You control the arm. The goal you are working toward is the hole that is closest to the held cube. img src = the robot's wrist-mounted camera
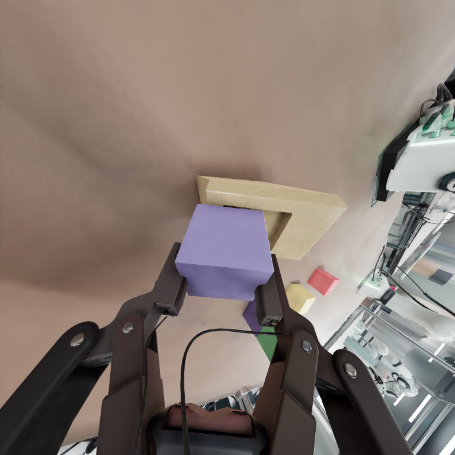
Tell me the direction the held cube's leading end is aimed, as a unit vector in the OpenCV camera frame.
[0.07, -0.71, 0.70]

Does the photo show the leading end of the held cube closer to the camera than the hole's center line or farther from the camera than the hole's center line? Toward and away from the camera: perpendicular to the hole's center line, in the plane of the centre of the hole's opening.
Closer

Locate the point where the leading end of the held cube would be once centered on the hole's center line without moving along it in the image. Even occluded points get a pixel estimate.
(250, 233)

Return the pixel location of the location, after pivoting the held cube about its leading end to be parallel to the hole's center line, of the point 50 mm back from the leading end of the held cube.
(223, 274)

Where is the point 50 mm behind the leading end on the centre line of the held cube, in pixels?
(223, 274)

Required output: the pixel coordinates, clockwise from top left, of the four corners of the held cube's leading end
(197, 202), (263, 210), (250, 247), (200, 242)

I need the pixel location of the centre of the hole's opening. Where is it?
(250, 232)

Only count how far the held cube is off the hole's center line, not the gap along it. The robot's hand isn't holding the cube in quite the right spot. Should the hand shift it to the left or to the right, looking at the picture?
It should shift it to the right.

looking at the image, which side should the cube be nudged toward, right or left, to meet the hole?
right

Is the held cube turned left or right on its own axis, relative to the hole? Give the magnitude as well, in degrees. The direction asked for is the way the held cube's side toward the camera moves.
Left, 0.1 deg

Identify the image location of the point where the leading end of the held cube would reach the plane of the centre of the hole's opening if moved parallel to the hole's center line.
(227, 227)

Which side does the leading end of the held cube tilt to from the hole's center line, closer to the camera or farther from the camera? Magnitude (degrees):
0.0 deg

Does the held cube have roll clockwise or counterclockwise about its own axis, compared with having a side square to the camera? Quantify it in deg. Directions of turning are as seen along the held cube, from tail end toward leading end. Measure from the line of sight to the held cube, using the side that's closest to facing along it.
Clockwise, 1.2 deg

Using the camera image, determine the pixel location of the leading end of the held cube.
(227, 228)
